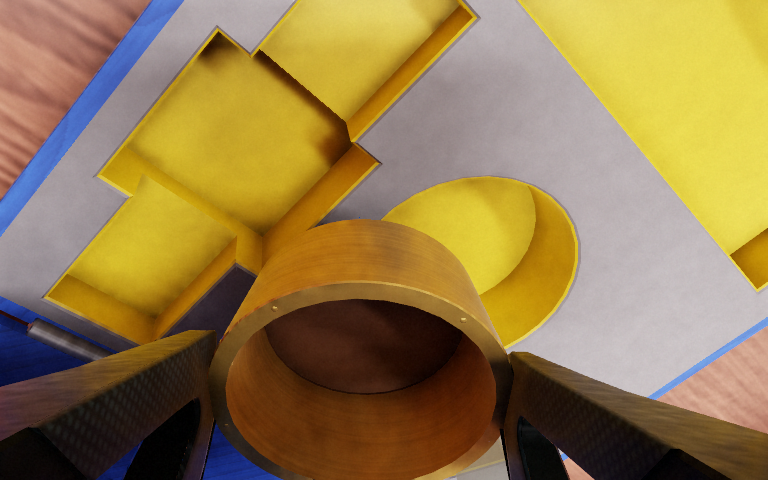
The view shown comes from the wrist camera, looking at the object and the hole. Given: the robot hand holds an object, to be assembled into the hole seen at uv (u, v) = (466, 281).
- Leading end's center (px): (364, 313)
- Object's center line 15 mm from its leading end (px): (363, 361)
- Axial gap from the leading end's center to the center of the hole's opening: 13.3 mm
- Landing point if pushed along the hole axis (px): (358, 277)
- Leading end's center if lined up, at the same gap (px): (481, 315)
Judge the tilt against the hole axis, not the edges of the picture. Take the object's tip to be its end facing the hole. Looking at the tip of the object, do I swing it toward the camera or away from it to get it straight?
Toward
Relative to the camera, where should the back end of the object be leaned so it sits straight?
Away from the camera
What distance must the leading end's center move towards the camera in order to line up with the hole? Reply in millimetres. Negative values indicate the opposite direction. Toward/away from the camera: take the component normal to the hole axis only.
-11.4
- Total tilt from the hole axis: 8°
